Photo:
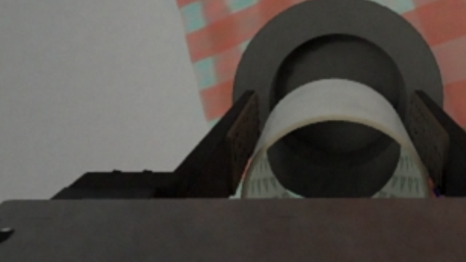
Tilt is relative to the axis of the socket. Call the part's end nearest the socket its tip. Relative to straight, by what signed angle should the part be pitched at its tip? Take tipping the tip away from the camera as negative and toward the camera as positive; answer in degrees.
-5°

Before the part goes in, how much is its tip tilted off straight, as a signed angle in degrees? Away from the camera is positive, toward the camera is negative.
-5°

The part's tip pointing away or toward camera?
toward

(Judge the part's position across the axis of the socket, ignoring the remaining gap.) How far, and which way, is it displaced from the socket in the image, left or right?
4 mm left

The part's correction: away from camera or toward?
Toward the camera.

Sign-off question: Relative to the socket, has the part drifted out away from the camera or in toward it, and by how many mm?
Out away from the camera, 20 mm
